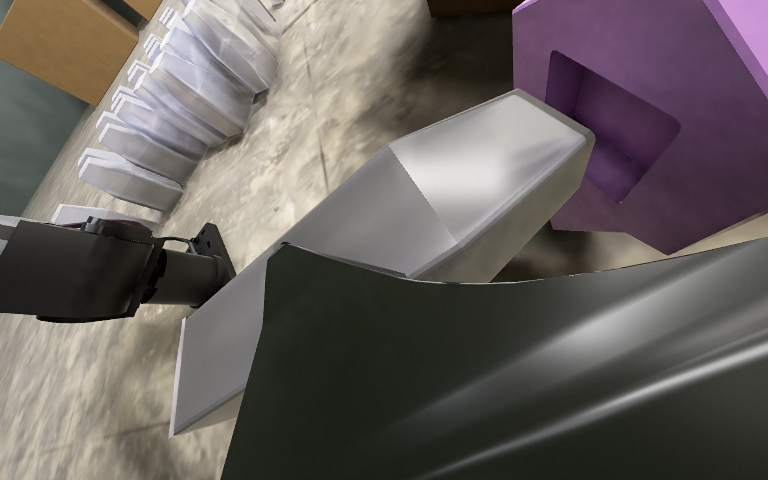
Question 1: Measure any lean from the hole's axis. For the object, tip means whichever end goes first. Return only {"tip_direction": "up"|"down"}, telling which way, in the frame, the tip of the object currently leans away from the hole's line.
{"tip_direction": "up"}
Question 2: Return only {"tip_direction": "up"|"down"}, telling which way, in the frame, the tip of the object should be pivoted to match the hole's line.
{"tip_direction": "down"}
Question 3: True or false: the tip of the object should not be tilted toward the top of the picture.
True
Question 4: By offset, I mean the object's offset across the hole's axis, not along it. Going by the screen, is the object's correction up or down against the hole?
The correction is down on the screen.
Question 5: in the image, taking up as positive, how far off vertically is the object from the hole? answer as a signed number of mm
+4.5 mm
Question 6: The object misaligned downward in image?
No
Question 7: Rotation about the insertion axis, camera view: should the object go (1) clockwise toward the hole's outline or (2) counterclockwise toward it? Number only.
1
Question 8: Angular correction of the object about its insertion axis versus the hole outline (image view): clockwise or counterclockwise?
clockwise
